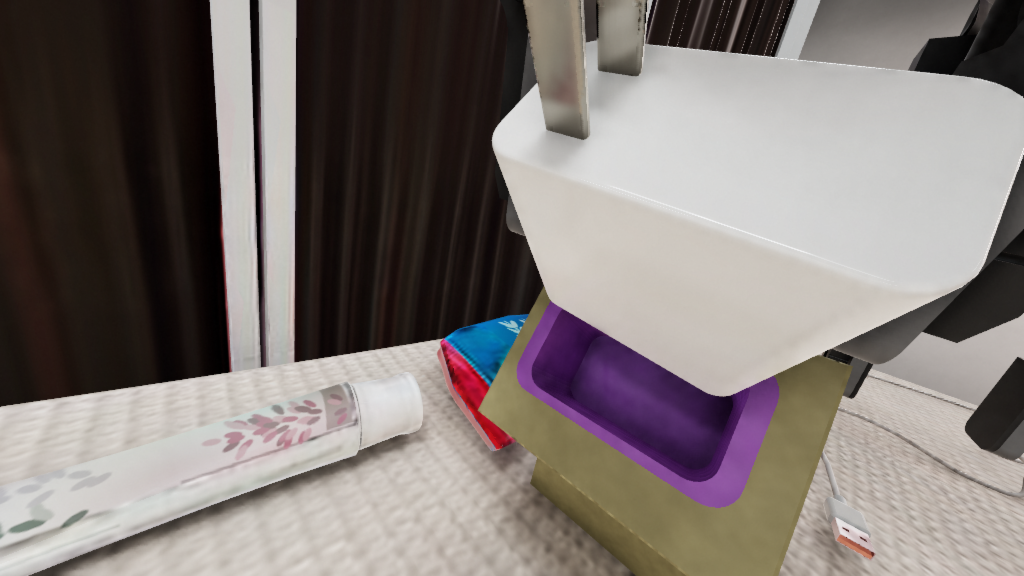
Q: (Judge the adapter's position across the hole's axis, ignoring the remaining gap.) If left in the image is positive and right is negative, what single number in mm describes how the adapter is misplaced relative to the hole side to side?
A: -15 mm
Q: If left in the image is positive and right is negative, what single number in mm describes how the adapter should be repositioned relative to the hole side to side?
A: +15 mm
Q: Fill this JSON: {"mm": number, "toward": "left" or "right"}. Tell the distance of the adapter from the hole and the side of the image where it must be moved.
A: {"mm": 15, "toward": "left"}
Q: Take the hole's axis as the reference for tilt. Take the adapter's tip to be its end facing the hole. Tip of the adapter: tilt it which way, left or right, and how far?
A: 12° to the right
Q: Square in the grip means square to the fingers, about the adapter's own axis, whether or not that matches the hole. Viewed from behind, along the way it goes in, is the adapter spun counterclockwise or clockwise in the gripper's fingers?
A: clockwise
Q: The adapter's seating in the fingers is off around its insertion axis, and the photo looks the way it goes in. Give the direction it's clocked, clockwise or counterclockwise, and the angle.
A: clockwise, 6°
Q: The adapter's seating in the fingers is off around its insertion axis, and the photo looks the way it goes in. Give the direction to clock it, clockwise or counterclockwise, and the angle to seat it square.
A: counterclockwise, 6°
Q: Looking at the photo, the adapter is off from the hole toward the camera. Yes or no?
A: No
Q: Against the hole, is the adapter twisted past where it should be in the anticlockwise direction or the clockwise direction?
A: clockwise
